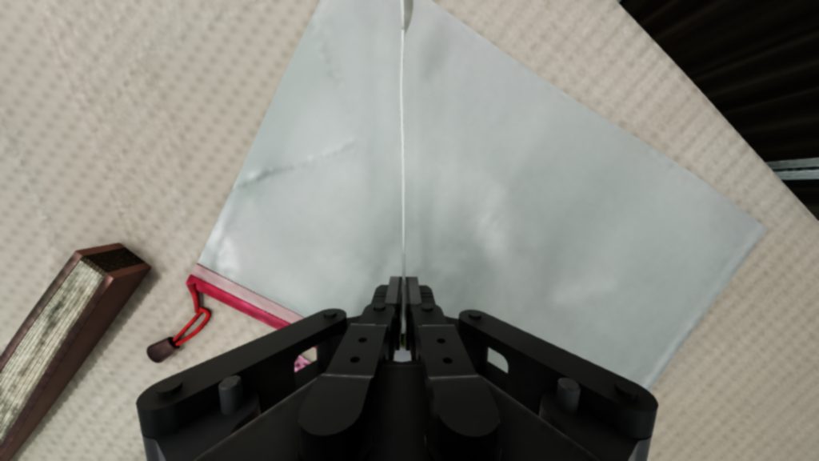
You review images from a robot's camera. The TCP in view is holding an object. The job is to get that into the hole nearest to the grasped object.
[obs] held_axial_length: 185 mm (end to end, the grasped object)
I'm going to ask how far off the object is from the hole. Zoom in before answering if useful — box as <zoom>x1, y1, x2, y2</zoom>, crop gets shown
<zoom>360, 280, 480, 400</zoom>
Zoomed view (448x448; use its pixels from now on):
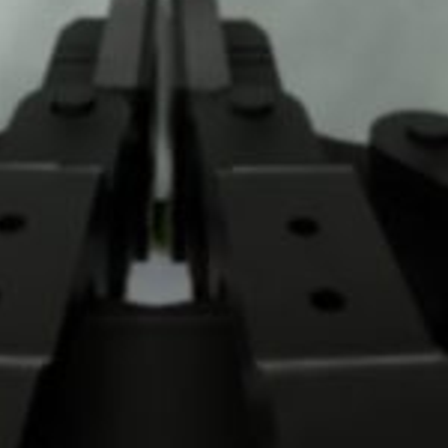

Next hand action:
Swing the object's rear end 14° right and 4° away from the camera, pivoting on its leading end. Move the object 0.7 mm right and 2.6 mm away from the camera. Then slide it straight in.
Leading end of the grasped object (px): (161, 195)
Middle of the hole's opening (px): (159, 218)
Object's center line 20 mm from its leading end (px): (161, 71)
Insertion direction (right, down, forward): [-0.26, 0.96, 0.13]
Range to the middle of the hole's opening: 17.5 cm
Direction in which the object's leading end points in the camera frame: [0.00, 0.99, 0.16]

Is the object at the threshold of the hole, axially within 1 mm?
No
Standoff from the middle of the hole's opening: 5.0 mm
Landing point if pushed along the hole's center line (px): (152, 225)
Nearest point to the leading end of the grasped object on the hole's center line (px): (167, 189)
